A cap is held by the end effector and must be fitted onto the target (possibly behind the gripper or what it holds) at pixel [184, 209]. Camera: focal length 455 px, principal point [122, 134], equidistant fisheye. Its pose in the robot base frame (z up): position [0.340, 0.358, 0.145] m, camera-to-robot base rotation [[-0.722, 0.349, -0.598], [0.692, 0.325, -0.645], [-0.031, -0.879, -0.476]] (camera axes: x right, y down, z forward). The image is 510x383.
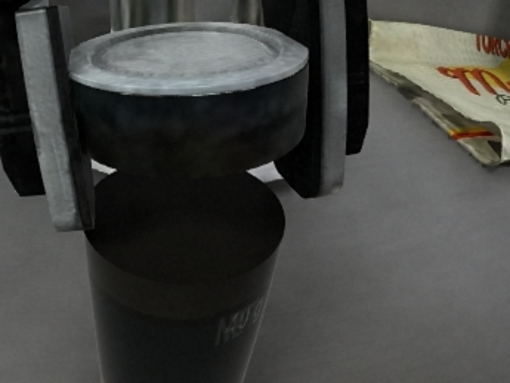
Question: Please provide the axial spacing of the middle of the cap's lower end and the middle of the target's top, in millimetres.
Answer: 19.6
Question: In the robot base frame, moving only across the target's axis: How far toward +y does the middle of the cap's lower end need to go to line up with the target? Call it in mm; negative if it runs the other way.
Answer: +0.1
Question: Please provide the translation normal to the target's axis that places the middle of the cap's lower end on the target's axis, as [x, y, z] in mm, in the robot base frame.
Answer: [0.2, 0.1, 0.0]
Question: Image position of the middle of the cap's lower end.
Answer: [188, 118]
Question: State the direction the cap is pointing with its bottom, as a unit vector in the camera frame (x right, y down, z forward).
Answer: [0.09, 0.90, 0.42]
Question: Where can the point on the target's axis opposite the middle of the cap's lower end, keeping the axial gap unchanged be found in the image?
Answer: [188, 119]
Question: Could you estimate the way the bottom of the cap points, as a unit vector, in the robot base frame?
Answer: [0.00, 0.09, -1.00]
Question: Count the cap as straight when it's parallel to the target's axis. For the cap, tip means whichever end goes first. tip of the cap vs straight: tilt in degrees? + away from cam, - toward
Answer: -3°
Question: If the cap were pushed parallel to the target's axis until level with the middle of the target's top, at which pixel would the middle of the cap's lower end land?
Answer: [184, 208]
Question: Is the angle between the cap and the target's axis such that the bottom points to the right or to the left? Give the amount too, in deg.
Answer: 4 degrees right
